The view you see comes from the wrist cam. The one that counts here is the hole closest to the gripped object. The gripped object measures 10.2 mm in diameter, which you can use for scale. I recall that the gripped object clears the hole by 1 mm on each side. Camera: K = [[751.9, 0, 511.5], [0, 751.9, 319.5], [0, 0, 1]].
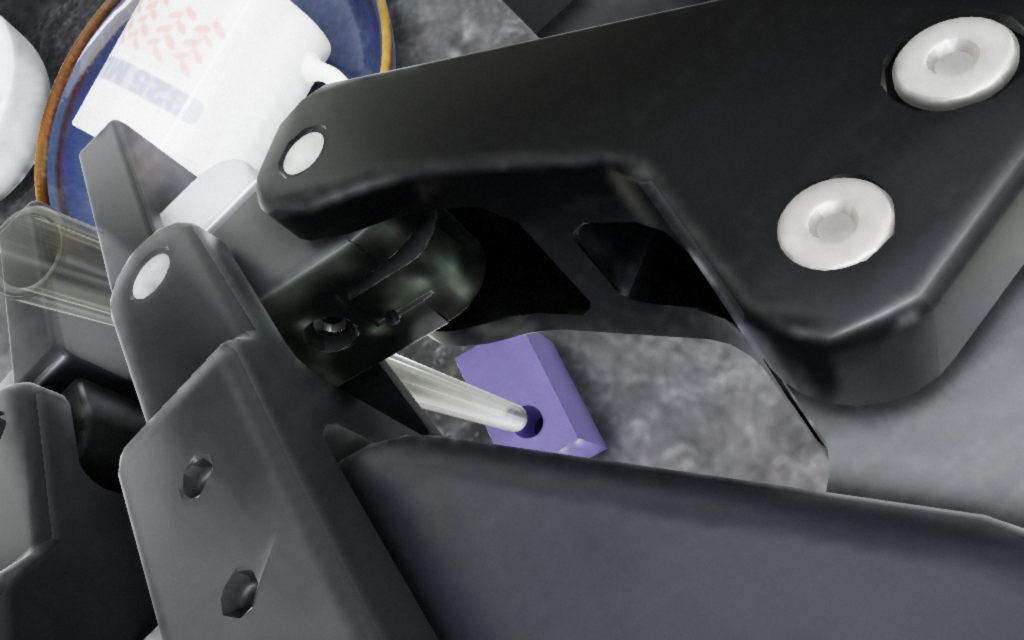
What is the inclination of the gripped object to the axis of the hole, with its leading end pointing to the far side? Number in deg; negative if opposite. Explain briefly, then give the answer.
If it were straight, the gripped object would be seen about 21° from end-on
It's seen about 15° from end-on
Its tail end leans 21 - 15 = 6° to the near side, so its leading end points to the far side
Final answer: 6
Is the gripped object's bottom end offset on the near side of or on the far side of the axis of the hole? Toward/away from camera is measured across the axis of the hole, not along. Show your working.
Leading end at [514, 418], hole at [527, 421]
Gap along the axis ≈ 1.4 mm
Pushed straight in, it lands at [515, 418]
Its miss has a component of 12.4 px to the far side
Scale that way ≈ 2.55 px/mm
Offset = 12.4 / 2.55 = 4.9 mm
Final answer: far side
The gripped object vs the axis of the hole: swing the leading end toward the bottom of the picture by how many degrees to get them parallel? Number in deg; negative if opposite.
0
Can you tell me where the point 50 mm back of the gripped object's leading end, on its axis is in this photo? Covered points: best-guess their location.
[474, 404]
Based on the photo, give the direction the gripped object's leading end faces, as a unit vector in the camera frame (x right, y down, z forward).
[0.24, 0.21, 0.95]
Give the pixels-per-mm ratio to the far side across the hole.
2.6
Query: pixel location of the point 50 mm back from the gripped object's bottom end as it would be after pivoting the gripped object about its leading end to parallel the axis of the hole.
[458, 399]
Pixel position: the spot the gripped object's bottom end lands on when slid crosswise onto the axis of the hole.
[526, 421]
